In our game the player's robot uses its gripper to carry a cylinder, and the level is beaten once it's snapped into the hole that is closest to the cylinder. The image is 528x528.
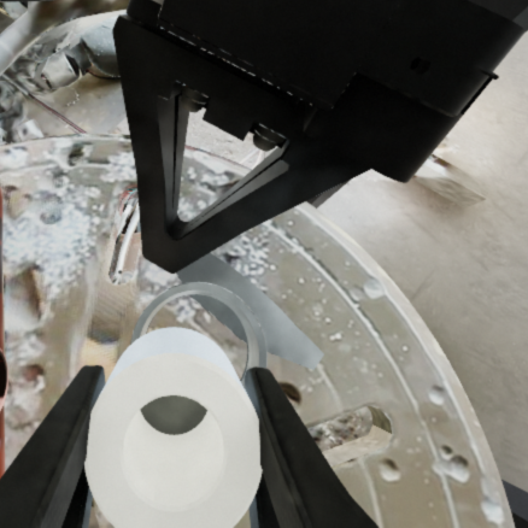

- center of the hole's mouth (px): [198, 352]
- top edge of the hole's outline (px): [197, 289]
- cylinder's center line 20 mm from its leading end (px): [173, 424]
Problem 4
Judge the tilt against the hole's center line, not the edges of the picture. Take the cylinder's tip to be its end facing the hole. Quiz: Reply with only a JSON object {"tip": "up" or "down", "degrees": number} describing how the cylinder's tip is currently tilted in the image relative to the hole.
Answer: {"tip": "up", "degrees": 9}
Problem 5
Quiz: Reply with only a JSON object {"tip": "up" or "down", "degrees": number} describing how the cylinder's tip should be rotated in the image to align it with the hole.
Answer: {"tip": "down", "degrees": 9}
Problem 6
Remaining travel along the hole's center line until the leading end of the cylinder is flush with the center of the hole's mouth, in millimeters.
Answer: Can't tell exactly when looking along the axis: probably 0 to 9 mm. A side view would settle it.
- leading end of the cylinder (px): [173, 393]
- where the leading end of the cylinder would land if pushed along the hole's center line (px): [174, 390]
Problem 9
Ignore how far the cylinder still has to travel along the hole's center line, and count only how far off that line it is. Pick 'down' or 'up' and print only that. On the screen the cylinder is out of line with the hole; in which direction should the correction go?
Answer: up
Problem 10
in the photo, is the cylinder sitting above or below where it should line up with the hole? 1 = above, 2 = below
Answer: 2
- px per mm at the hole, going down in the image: 3.8
